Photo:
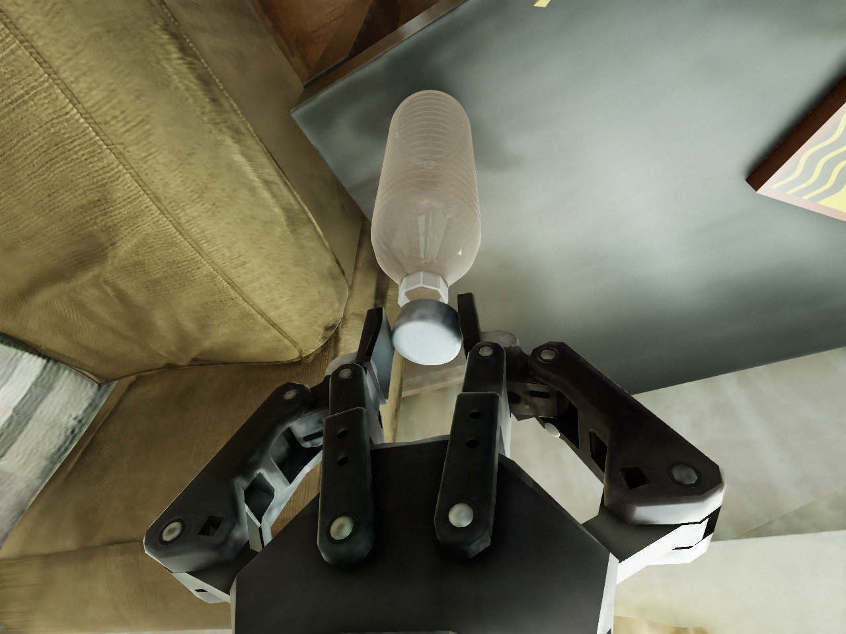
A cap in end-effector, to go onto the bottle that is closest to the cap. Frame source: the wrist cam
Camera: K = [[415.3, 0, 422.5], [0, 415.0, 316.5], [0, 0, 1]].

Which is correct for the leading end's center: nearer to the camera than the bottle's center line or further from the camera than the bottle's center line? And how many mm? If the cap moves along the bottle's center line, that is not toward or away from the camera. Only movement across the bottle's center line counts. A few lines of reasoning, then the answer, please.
Leading end at (429, 323), bottle at (422, 302)
Gap along the axis ≈ 19.9 mm
Pushed straight on, it lands at (430, 291)
Its miss has a component of 10.6 px nearer to the camera
Scale that way ≈ 1.48 px/mm
Offset = 10.6 / 1.48 = 7.2 mm
Answer: 7.2 mm nearer
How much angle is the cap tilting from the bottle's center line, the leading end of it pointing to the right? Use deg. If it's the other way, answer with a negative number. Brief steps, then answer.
Leading end at (429, 323)
10 mm back along its center line: (425, 339)
If it were straight, that would be at (429, 340)
The difference has a component of 3.9 px to the left
At about 2.34 px/mm, that's 3.9 / 2.34 = 1.7 mm
Its back end leans asin(1.7 / 10) = 10° that way, so its leading end points to the right
Answer: 10
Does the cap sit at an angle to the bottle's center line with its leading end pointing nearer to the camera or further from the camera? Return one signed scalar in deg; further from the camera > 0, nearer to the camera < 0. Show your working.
Leading end at (429, 323)
10 mm back along its center line: (425, 339)
If it were straight, that would be at (429, 340)
The difference has a component of 0.4 px nearer to the camera
At about 1.49 px/mm, that's 0.4 / 1.49 = 0.3 mm
Its back end leans asin(0.3 / 10) = 2° that way, so its leading end points further from the camera
Answer: 2
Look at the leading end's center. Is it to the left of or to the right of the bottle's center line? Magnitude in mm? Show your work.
Leading end at (429, 323), bottle at (422, 302)
Gap along the axis ≈ 19.9 mm
Pushed straight on, it lands at (430, 291)
Its miss has a component of 7.2 px to the right
Scale that way ≈ 2.07 px/mm
Offset = 7.2 / 2.07 = 3.5 mm
Answer: 3.5 mm right
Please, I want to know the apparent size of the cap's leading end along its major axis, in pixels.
68
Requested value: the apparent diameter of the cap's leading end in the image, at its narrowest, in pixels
46
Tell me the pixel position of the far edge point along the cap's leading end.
(429, 344)
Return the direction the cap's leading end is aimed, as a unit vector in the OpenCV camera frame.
[0.19, -0.70, 0.69]
